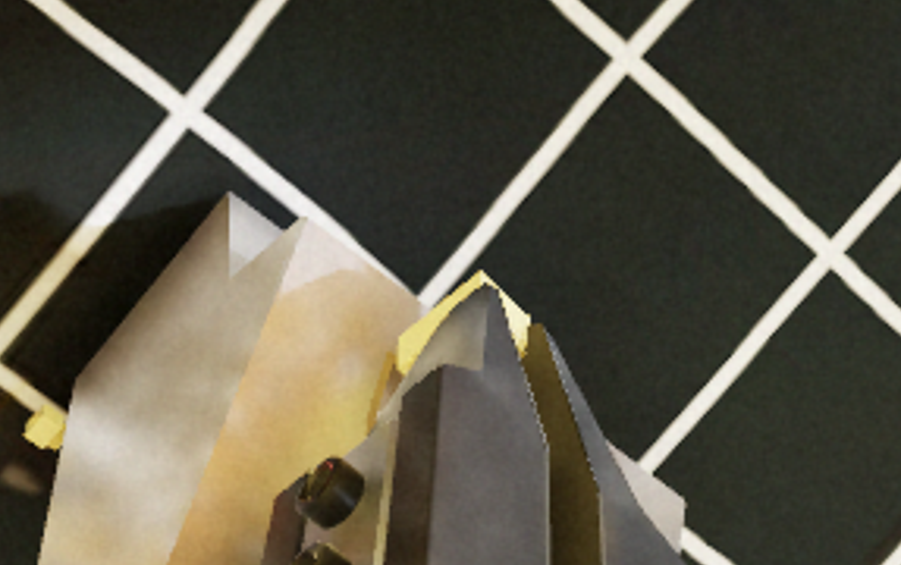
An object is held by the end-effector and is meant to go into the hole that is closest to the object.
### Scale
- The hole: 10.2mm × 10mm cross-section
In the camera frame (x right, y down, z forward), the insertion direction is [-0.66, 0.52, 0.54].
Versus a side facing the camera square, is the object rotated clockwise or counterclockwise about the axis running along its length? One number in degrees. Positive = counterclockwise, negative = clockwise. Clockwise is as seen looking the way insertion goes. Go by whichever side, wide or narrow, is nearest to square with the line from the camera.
24.8
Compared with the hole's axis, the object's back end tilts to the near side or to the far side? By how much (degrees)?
far side, 18.3 degrees
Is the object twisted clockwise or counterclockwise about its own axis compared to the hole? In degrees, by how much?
clockwise, 0.6 degrees
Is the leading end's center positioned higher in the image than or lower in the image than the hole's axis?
higher
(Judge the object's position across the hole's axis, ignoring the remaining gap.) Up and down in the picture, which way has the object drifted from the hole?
Up
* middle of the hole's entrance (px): [419, 422]
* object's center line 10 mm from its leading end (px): [495, 322]
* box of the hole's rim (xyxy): [371, 361, 463, 484]
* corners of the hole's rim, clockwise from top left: [393, 361], [463, 413], [445, 484], [371, 431]
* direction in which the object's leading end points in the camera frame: [-0.75, 0.61, 0.24]
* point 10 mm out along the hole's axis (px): [479, 379]
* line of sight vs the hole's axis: 48.9 degrees
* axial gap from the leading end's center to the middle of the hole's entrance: 4.4 mm
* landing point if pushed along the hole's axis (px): [397, 398]
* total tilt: 18.5 degrees
